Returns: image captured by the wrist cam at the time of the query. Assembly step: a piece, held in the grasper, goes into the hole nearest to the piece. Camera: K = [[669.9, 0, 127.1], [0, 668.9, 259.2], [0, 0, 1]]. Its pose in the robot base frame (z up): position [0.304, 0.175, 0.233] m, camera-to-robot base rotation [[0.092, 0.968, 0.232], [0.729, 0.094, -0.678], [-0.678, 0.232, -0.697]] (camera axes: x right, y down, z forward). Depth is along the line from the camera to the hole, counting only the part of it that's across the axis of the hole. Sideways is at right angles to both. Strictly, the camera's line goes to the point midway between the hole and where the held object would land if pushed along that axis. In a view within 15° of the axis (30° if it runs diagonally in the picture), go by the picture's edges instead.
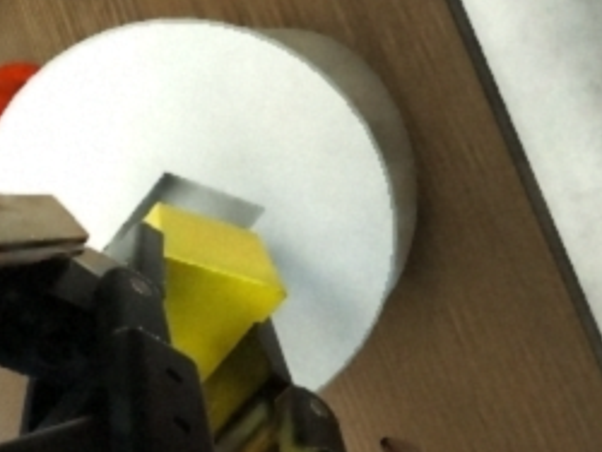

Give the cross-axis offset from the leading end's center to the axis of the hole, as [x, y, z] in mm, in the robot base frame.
[-4.3, 0.4, -0.2]

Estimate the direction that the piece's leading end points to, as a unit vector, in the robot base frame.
[-0.14, -0.65, -0.75]

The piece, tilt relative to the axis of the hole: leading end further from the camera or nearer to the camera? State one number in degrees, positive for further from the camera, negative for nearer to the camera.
-2

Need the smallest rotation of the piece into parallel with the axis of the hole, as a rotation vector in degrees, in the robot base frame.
[9, -7, 4]

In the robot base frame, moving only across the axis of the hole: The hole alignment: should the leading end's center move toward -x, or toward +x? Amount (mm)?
4.3 mm -x

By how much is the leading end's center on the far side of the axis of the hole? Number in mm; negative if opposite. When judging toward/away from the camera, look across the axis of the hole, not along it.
3.9
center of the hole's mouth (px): (170, 243)
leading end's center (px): (162, 272)
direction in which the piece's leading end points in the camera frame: [0.03, -0.37, 0.93]

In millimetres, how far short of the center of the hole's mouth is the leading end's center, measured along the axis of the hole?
Hard to tell from nearly end-on: roughly 3 to 23 mm. A look from the side would settle it.
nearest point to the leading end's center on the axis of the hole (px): (163, 257)
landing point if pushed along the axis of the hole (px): (170, 258)
